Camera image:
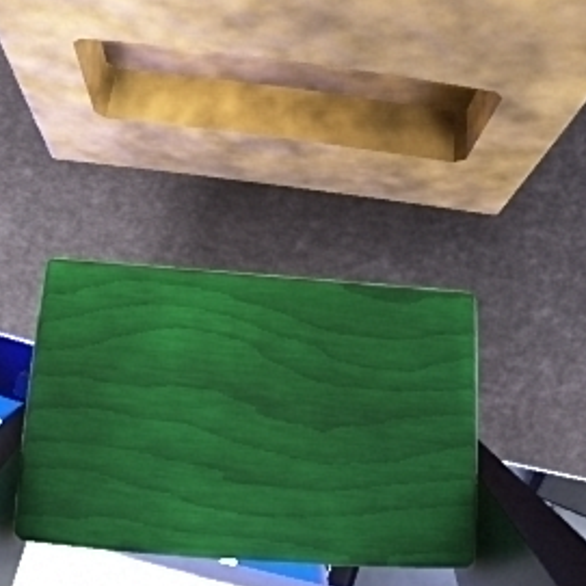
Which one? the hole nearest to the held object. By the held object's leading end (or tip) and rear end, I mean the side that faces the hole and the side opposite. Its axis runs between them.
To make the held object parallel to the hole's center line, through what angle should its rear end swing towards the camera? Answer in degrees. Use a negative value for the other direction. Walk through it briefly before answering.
If it were straight, the held object would be seen about 74° from end-on
It's seen about 72° from end-on
Its rear end leans 74 - 72 = 2° towards the camera, so its leading end points away from the camera
Answer: -2
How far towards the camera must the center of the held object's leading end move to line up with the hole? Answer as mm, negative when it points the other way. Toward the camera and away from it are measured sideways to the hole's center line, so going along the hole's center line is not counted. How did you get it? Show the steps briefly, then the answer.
Leading end at (259, 296), hole at (283, 102)
Gap along the axis ≈ 34.0 mm
Pushed straight in, it lands at (281, 125)
Its miss has a component of 23.3 px away from the camera
Scale that way ≈ 2.54 px/mm
Offset = 23.3 / 2.54 = 9.2 mm
Answer: 9.2
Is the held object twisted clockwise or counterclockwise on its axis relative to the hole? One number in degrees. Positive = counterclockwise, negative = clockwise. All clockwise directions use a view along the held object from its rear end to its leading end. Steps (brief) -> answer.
Across its leading end, its midline runs from (58, 279) to (456, 311)
Matched to the hole, that would run from (59, 281) to (458, 309)
So it's rolled about 2° clockwise
Answer: -2
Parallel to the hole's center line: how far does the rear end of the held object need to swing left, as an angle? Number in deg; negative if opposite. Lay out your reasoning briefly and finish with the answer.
Leading end at (259, 296)
30 mm back along its center line: (248, 466)
If it were straight, that would be at (238, 465)
The difference has a component of 10.3 px right
At about 5.94 px/mm, that's 10.3 / 5.94 = 1.7 mm
Its rear end leans asin(1.7 / 30) = 3° that way, so its leading end points left
Answer: 3
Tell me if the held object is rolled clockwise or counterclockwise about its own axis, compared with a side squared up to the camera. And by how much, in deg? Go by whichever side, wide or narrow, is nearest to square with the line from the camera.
clockwise, 2°
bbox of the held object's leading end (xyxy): [45, 253, 478, 331]
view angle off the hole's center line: 61°
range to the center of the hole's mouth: 15.2 cm
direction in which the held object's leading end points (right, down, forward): [0.05, -0.94, 0.33]
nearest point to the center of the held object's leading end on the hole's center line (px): (259, 281)
